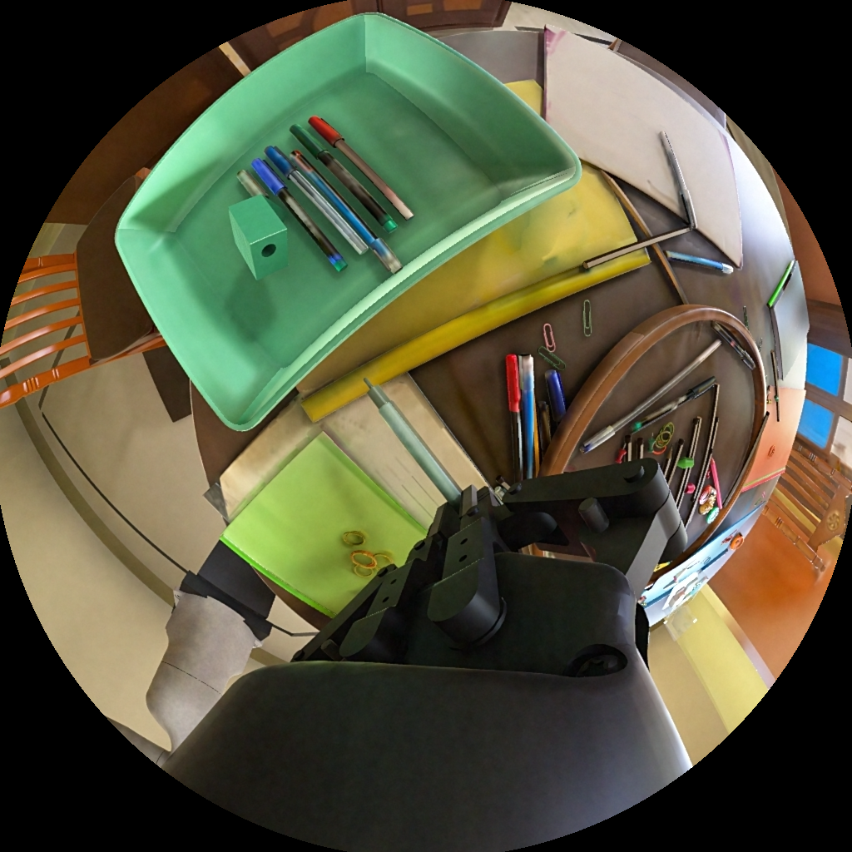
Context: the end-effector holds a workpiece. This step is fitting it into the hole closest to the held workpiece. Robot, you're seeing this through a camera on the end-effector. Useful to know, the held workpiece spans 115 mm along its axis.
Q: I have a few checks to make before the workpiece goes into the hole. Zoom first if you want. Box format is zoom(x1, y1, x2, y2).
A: zoom(220, 220, 520, 520)
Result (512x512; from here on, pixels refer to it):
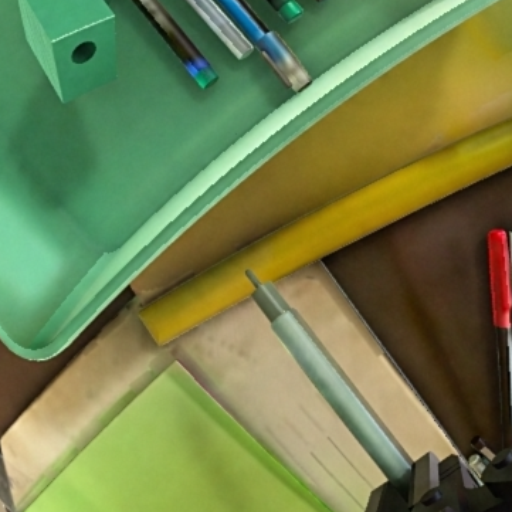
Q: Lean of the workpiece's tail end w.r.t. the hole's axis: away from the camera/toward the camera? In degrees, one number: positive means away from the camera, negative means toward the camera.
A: -3
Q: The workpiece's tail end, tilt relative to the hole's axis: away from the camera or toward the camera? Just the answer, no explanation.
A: Toward
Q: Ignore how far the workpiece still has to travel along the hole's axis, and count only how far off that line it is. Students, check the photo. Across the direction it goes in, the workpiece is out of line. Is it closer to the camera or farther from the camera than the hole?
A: Farther
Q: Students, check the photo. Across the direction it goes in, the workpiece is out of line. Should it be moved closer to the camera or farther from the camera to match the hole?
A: Closer
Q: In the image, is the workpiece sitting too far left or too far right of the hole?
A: Right
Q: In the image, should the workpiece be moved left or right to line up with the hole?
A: Left
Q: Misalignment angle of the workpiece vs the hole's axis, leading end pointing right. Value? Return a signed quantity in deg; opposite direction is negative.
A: -1
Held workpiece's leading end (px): (246, 269)
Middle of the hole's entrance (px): (83, 52)
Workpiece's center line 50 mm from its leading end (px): (347, 401)
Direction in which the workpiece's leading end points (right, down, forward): [-0.61, -0.79, 0.02]
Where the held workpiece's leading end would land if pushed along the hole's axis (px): (99, 58)
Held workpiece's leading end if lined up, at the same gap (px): (233, 272)
